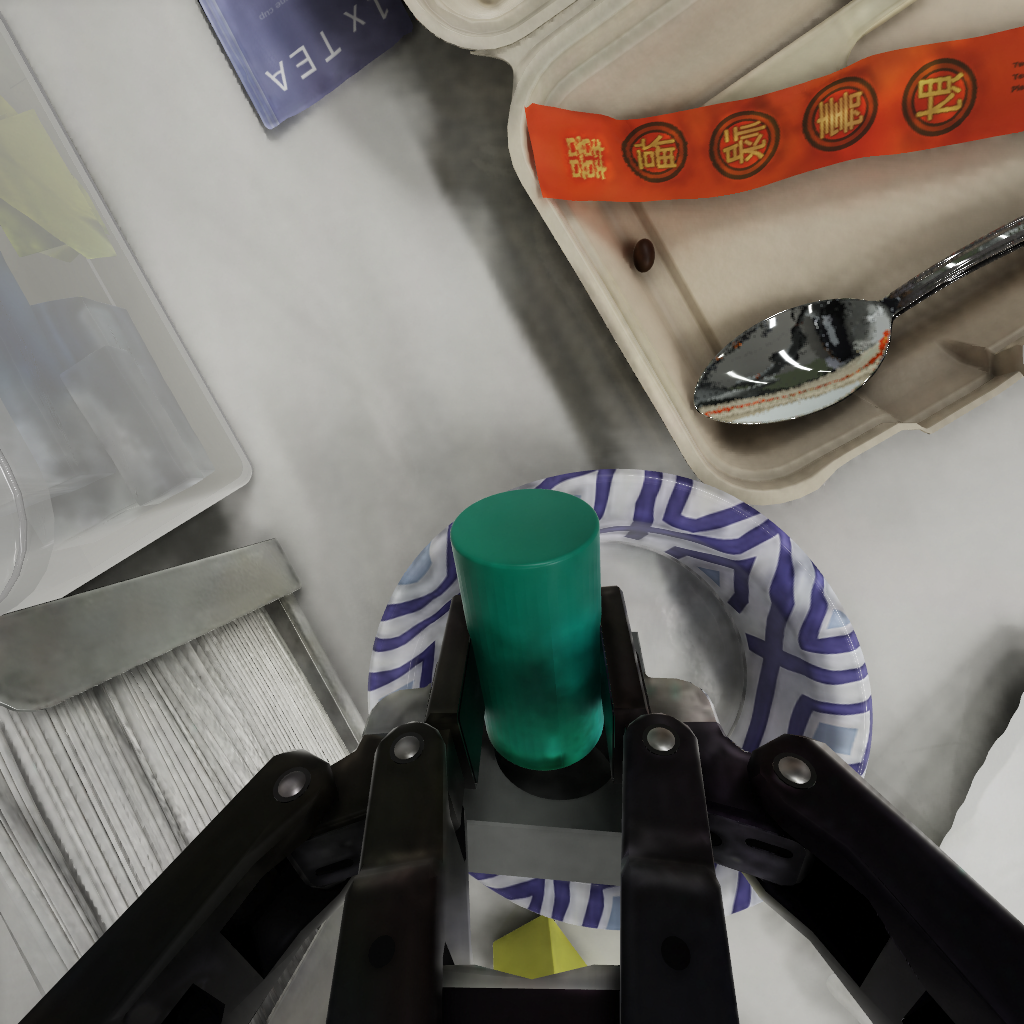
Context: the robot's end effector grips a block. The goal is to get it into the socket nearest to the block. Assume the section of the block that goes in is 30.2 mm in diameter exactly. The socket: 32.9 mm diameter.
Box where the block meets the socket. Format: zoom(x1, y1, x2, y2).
zoom(410, 400, 950, 940)
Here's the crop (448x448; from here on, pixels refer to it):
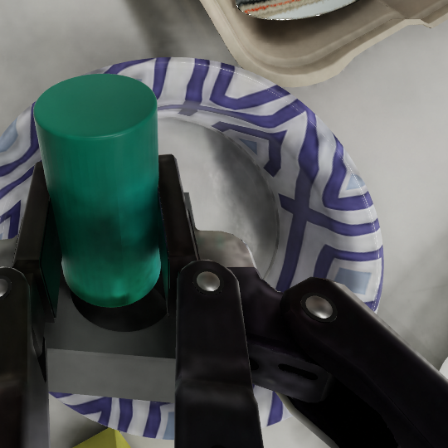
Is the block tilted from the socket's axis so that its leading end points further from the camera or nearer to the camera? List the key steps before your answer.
Leading end at (111, 263)
50 mm back along its center line: (99, 131)
If it were straight, that would be at (113, 120)
The difference has a component of 10.1 px nearer to the camera
At about 1.86 px/mm, that's 10.1 / 1.86 = 5.4 mm
Its tail end leans asin(5.4 / 50) = 6° that way, so its leading end points further from the camera
=> further
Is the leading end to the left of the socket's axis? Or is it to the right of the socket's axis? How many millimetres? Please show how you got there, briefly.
Leading end at (111, 263), socket at (121, 285)
Gap along the axis ≈ 9.6 mm
Pushed straight in, it lands at (111, 286)
Its miss has a component of 10.2 px to the left
Scale that way ≈ 3.15 px/mm
Offset = 10.2 / 3.15 = 3.2 mm
=> 3.2 mm left
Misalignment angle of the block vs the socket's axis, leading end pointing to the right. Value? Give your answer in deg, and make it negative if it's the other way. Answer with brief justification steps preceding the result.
Leading end at (111, 263)
50 mm back along its center line: (99, 131)
If it were straight, that would be at (113, 120)
The difference has a component of 13.3 px to the left
At about 3.88 px/mm, that's 13.3 / 3.88 = 3.4 mm
Its tail end leans asin(3.4 / 50) = 4° that way, so its leading end points to the right
=> 4
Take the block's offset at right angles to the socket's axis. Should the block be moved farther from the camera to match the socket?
Yes
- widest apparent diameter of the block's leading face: 98 px
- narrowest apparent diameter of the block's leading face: 81 px
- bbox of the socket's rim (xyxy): [69, 248, 173, 331]
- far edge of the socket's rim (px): (121, 248)
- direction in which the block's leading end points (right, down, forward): [0.09, 0.86, 0.50]
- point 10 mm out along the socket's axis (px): (121, 262)
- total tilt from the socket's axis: 7°
